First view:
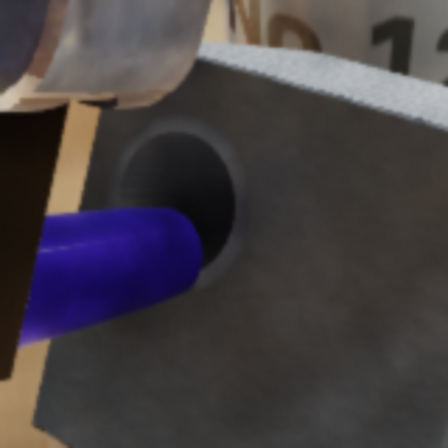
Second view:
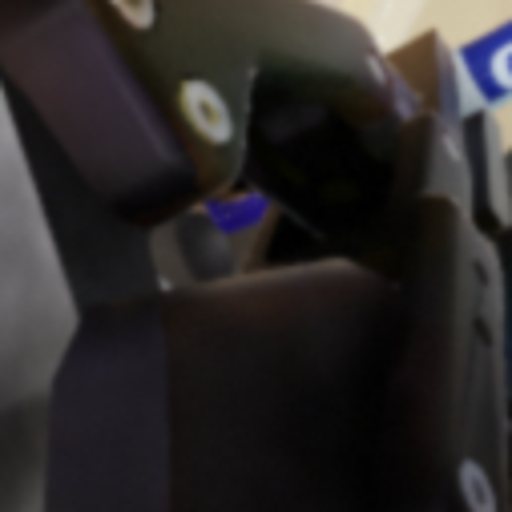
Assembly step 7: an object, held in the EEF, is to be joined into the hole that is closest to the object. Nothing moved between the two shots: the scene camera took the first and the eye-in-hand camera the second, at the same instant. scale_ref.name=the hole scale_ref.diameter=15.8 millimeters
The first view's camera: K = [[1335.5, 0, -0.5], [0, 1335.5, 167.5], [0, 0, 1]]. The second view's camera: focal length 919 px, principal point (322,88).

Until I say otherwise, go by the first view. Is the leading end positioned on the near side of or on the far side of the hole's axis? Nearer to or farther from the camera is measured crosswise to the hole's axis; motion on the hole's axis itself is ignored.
Near side
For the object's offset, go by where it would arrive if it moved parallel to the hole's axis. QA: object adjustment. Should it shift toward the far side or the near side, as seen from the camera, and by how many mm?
Far side, 2.3 mm
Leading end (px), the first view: (166,251)
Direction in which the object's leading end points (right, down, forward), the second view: [-0.83, 0.47, 0.29]
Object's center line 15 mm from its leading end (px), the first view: (70,271)
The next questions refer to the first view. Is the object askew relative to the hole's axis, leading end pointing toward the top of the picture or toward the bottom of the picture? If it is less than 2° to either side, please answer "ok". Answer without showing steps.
Up
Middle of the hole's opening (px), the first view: (175,203)
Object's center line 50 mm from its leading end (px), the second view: (445,91)
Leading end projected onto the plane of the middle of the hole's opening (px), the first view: (195,249)
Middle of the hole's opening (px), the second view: (208,248)
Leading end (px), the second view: (221,211)
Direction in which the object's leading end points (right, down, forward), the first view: [0.72, -0.08, 0.69]
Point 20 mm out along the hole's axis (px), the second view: (292,209)
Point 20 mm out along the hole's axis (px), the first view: (52,208)
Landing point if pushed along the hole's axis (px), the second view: (200,221)
